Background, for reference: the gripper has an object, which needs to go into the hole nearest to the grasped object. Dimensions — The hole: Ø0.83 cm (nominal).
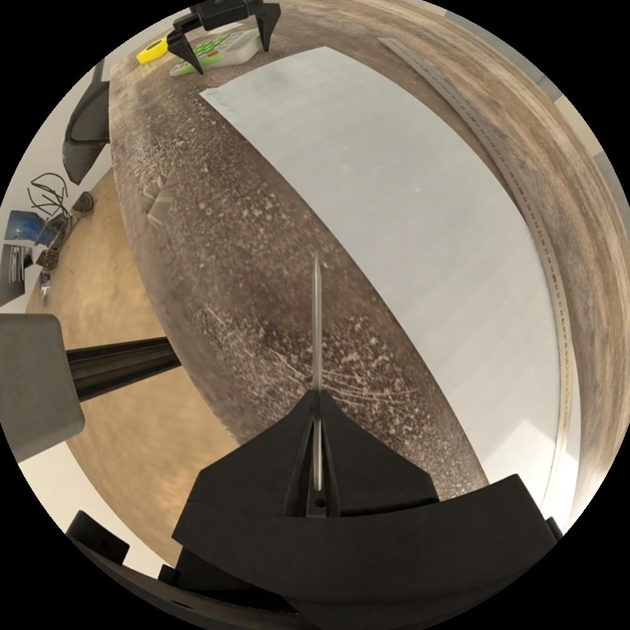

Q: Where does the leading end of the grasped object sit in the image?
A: [317, 488]
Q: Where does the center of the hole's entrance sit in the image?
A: [321, 502]
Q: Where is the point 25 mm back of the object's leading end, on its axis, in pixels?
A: [317, 457]
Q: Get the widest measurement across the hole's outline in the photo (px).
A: 14
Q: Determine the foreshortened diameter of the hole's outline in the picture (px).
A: 9
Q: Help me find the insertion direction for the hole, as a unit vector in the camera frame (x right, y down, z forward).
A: [0.03, 1.00, 0.00]
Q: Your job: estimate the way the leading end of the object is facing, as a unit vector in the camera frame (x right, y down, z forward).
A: [0.01, 1.00, 0.01]
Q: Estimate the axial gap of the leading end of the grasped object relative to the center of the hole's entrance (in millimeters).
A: 6
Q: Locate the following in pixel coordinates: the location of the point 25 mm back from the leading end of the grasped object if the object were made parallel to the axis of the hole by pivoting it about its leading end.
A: [317, 457]
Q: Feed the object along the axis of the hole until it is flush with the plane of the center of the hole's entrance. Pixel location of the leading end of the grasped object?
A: [318, 495]
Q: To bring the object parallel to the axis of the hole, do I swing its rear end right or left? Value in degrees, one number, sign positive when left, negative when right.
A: 1
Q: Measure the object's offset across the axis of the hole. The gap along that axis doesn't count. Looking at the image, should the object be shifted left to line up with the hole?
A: No
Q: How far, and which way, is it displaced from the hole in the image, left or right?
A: 2 mm left
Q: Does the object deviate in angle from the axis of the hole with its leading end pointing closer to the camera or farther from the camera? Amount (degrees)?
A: 1° farther
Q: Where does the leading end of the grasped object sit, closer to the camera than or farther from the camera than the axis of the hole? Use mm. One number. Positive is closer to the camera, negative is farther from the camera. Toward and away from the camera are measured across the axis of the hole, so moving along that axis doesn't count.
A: -7
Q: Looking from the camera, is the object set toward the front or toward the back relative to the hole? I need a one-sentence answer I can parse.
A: It is set toward the back.
